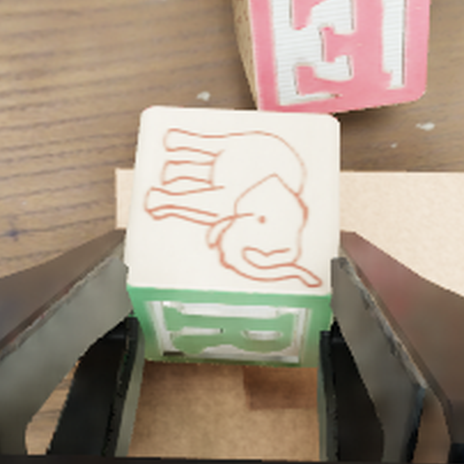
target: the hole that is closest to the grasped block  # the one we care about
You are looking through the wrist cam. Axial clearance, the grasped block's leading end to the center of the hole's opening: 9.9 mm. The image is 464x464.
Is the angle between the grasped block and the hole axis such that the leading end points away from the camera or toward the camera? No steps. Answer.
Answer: away

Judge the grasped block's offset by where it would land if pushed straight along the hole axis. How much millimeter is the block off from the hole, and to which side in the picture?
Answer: 16.8 mm to the left

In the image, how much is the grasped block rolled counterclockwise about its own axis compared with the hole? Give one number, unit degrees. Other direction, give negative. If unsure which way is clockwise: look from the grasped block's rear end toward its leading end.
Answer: -8

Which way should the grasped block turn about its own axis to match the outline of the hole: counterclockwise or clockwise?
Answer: counterclockwise

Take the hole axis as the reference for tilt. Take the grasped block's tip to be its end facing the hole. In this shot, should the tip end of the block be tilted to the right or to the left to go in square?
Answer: It should be tilted to the left.
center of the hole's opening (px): (321, 329)
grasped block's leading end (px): (237, 283)
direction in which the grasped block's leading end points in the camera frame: [-0.02, 0.43, 0.90]
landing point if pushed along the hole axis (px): (230, 312)
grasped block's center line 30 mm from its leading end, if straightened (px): (263, 174)
